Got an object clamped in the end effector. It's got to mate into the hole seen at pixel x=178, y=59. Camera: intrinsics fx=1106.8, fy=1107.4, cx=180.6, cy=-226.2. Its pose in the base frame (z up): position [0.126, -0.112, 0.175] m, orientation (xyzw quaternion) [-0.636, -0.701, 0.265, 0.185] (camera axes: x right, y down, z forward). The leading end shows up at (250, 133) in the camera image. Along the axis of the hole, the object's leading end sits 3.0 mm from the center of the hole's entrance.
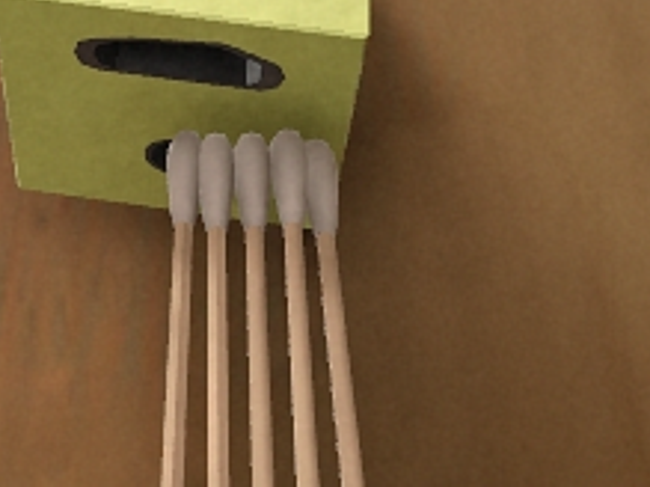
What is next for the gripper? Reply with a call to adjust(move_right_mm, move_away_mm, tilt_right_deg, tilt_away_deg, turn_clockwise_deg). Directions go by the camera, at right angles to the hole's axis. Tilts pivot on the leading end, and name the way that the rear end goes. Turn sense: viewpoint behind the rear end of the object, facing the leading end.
adjust(-9.9, -8.7, -5, 10, 0)
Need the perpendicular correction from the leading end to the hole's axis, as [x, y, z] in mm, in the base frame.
[-2.2, -8.9, 9.4]
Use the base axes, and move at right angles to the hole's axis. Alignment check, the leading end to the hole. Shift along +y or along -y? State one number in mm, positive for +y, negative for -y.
-8.9
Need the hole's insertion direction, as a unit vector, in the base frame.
[-0.97, 0.00, -0.23]
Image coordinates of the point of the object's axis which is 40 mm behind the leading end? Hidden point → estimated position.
(260, 474)
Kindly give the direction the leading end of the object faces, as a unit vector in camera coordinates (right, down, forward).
[0.03, -0.50, 0.86]
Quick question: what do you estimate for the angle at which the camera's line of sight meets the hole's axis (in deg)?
55°
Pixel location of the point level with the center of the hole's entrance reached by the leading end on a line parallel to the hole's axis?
(252, 112)
